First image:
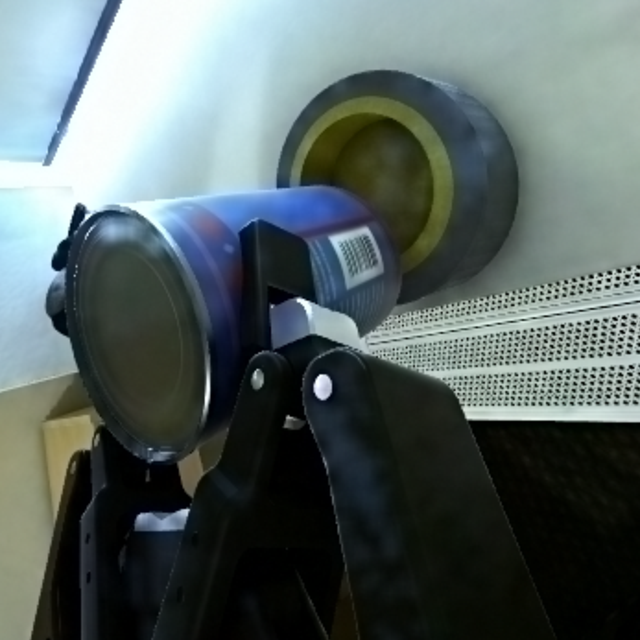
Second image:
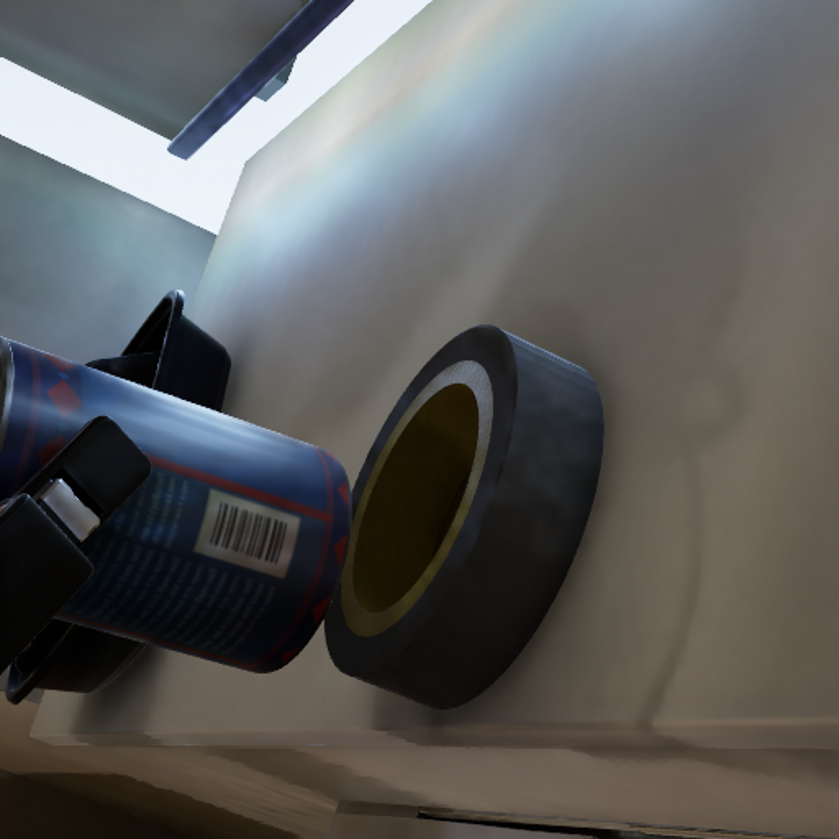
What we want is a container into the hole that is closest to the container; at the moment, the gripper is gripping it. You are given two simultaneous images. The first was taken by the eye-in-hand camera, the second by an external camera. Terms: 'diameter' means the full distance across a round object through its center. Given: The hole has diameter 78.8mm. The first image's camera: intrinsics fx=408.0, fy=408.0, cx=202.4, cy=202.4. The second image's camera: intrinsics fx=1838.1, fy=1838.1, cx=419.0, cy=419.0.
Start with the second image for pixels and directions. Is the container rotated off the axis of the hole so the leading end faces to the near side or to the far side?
far side

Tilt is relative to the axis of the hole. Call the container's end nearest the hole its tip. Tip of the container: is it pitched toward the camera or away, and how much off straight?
Away, 9.2°

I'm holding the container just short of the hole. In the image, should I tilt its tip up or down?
Down

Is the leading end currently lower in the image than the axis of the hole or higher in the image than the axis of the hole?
lower

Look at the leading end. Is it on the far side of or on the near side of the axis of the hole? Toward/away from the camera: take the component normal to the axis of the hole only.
far side

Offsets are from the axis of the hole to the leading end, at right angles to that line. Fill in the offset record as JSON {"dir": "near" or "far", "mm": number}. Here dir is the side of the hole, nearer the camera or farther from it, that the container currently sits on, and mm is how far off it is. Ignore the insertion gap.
{"dir": "far", "mm": 4}
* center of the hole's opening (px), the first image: x=356, y=189
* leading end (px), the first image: x=323, y=261
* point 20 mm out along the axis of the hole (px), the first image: x=331, y=190
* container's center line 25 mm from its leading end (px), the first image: x=294, y=271
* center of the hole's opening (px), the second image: x=413, y=496
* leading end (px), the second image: x=290, y=560
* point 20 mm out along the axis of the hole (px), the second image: x=359, y=473
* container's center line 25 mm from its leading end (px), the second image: x=221, y=539
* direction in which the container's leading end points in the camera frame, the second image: [0.82, 0.30, 0.49]
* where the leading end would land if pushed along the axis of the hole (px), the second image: x=368, y=592
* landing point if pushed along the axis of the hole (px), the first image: x=360, y=255

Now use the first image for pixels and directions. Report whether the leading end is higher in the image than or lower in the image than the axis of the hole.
lower
